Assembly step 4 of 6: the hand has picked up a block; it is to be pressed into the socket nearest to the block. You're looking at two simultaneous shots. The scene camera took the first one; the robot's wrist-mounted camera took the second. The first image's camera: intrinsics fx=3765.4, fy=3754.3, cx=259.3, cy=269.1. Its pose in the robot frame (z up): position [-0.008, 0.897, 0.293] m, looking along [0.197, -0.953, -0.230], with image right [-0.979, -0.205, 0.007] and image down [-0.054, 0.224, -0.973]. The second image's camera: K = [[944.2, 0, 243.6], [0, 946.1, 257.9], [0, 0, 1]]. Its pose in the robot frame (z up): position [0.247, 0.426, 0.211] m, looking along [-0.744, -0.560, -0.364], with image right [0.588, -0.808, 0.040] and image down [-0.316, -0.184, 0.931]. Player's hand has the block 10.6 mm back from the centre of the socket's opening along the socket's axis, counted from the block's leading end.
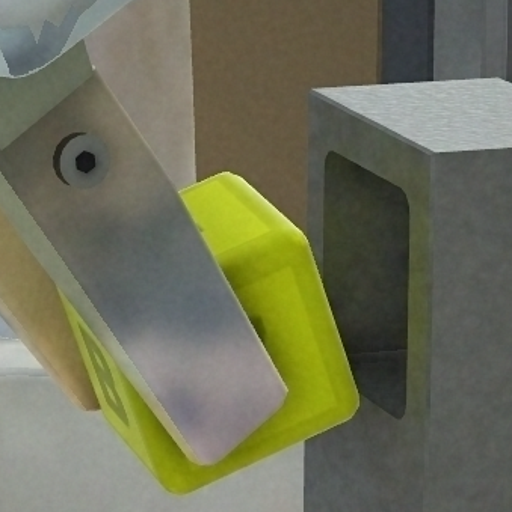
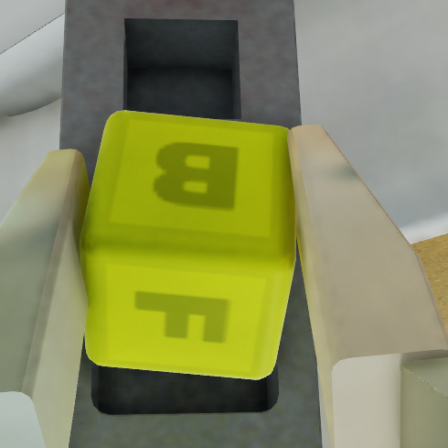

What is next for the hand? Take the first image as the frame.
Tilt the block's rear end 19° up in the image and 7° towards the camera, pivoting on its leading end. Turn it 6° counterclockwise, as seen from its rear end. Then push it straight in.
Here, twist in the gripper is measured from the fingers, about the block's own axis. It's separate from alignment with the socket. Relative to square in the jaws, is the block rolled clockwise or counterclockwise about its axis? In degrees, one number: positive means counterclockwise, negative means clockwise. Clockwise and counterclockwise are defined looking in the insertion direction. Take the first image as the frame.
-6
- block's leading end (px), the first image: (301, 287)
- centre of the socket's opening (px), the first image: (364, 282)
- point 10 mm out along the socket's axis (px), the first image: (305, 287)
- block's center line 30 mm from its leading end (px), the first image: (129, 364)
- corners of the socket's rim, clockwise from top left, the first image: (324, 146), (410, 193), (405, 425), (321, 366)
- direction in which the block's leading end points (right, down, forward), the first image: [0.89, -0.40, 0.20]
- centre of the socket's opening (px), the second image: (184, 322)
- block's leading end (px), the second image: (186, 306)
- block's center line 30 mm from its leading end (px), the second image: (194, 194)
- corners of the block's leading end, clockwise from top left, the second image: (112, 236), (273, 252), (269, 385), (87, 369)
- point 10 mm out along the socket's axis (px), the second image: (186, 307)
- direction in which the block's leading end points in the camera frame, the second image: [-0.09, 0.67, 0.74]
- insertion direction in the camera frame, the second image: [-0.08, 0.37, 0.93]
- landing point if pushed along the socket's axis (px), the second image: (185, 323)
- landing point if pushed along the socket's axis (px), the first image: (364, 282)
